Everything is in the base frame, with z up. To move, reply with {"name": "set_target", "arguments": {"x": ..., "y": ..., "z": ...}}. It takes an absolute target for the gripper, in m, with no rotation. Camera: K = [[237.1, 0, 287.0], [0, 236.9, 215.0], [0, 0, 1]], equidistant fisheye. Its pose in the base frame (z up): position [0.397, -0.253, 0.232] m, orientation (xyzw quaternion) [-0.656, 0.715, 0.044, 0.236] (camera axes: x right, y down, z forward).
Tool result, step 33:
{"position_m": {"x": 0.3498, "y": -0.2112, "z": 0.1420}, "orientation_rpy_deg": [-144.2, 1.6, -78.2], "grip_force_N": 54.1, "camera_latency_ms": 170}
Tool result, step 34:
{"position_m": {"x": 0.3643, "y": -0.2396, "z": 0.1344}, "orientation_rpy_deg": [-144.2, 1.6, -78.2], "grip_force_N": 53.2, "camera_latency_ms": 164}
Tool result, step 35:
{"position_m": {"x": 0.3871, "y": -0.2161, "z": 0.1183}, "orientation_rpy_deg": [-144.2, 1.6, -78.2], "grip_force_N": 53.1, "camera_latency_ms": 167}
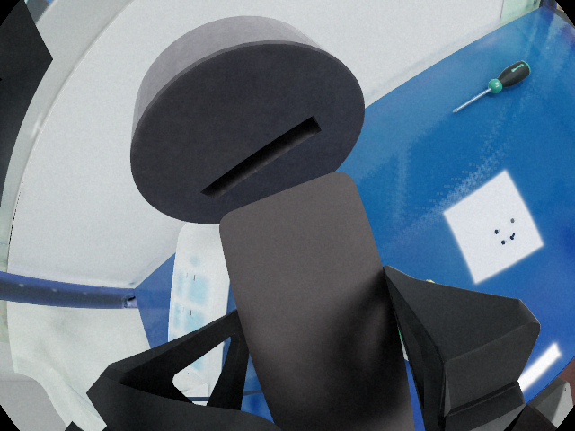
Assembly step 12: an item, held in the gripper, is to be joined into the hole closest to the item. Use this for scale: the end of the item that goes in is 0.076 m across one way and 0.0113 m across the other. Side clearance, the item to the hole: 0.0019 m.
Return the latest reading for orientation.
[-144.2, 1.6, -78.2]

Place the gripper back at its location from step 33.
{"name": "set_target", "arguments": {"x": 0.3498, "y": -0.2112, "z": 0.1420}}
